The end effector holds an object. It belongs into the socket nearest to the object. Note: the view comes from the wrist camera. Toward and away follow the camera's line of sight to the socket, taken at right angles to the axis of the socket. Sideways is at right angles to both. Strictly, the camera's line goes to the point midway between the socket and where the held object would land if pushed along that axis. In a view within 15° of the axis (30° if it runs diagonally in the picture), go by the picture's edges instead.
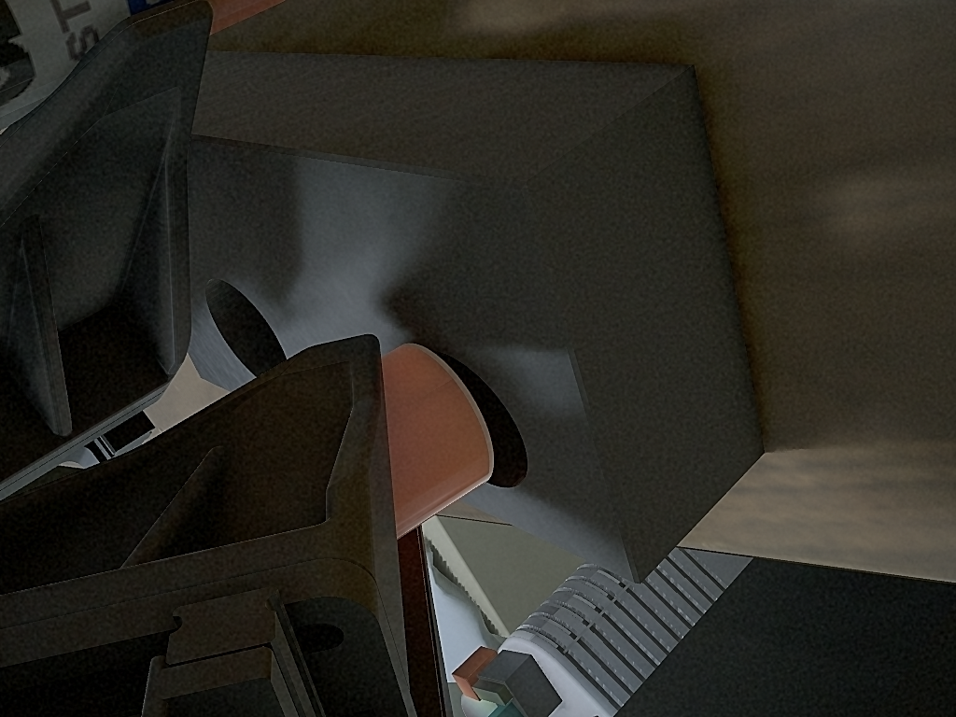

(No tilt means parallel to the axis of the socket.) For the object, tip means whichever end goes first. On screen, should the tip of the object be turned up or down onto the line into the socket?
up
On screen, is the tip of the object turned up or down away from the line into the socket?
down
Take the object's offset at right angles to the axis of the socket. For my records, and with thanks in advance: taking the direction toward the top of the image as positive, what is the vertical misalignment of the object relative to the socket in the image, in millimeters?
+3.2 mm
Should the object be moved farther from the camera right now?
No
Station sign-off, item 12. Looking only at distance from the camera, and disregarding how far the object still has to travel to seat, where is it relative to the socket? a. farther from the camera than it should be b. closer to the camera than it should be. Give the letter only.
a
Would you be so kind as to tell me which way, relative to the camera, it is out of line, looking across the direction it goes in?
Away from the camera
